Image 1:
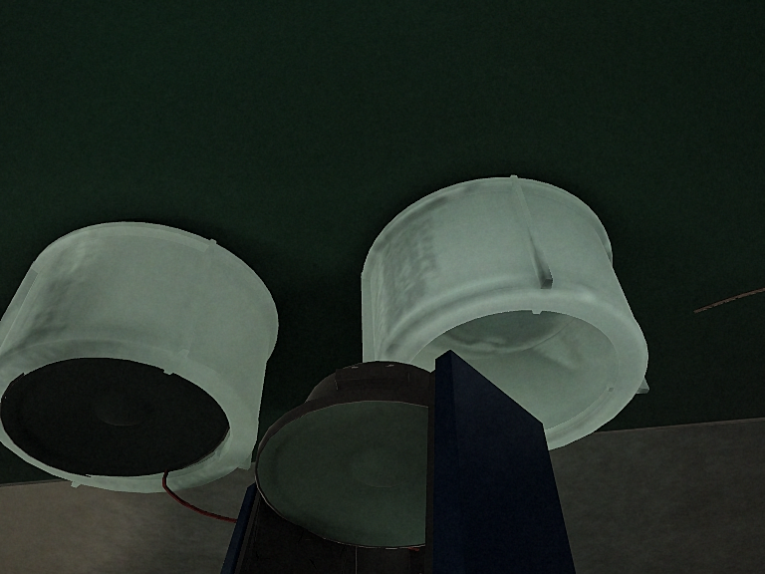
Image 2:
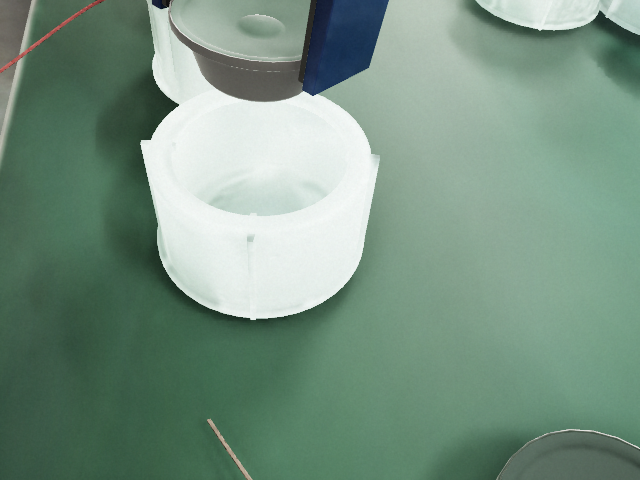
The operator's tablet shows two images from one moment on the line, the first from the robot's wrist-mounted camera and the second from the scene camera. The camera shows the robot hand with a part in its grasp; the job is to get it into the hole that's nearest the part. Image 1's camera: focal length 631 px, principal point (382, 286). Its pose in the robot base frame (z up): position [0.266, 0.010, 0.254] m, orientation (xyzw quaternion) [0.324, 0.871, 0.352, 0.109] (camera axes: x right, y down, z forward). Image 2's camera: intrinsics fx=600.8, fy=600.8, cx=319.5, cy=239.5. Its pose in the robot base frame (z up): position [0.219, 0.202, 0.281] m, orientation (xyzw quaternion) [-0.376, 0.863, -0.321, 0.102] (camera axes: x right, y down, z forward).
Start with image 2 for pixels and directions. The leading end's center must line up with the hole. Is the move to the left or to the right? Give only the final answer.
Right
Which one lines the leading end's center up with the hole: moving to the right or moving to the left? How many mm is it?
Right, 0.7 mm
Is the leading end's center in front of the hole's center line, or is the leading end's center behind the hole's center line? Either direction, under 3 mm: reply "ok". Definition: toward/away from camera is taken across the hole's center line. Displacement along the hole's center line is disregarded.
Behind
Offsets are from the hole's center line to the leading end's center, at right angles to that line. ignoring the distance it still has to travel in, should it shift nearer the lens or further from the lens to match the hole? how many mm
nearer the lens, 28.9 mm
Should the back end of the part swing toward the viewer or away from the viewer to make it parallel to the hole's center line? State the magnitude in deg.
Toward, 4 degrees
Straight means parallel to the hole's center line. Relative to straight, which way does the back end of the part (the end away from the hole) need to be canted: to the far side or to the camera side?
Camera side
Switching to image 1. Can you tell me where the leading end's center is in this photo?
(384, 407)
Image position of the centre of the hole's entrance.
(509, 387)
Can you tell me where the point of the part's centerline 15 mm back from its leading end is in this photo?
(382, 464)
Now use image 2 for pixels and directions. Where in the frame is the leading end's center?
(257, 74)
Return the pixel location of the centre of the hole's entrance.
(261, 148)
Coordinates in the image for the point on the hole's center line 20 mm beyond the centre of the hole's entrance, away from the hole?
(260, 90)
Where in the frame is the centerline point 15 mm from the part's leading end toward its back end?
(260, 29)
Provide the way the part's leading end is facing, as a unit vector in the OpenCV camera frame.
[-0.13, 0.68, 0.72]
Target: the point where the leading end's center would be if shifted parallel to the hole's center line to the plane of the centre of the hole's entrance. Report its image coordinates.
(257, 85)
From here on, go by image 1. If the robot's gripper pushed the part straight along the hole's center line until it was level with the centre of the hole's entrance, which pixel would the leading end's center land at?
(384, 393)
